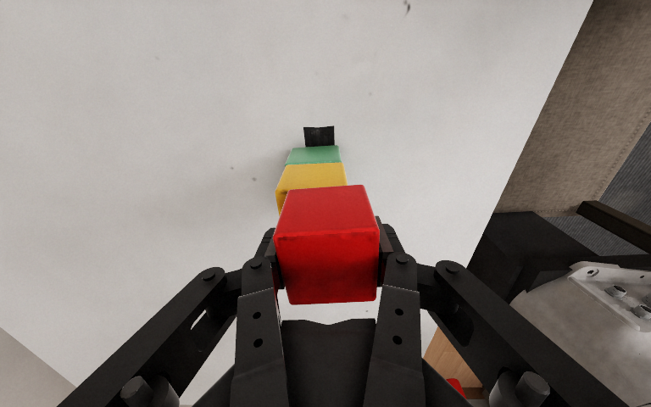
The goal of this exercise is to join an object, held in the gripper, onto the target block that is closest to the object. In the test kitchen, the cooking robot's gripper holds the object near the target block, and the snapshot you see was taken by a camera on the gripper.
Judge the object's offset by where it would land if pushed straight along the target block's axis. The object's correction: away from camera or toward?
Away from the camera.

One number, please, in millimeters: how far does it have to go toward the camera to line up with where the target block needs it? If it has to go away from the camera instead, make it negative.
-3.9 mm

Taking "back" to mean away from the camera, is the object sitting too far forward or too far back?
too far forward

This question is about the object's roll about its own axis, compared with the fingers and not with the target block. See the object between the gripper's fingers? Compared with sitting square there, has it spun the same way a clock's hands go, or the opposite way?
It has spun the opposite way to a clock's hands, by 2°.

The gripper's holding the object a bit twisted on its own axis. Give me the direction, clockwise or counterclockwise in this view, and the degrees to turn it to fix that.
Clockwise, 2°

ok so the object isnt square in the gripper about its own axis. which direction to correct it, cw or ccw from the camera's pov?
cw

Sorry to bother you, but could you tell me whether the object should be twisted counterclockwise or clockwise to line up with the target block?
Clockwise

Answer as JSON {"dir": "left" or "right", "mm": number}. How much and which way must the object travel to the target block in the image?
{"dir": "left", "mm": 9.7}

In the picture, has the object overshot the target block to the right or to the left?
It has overshot to the right.

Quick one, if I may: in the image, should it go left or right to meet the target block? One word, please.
left
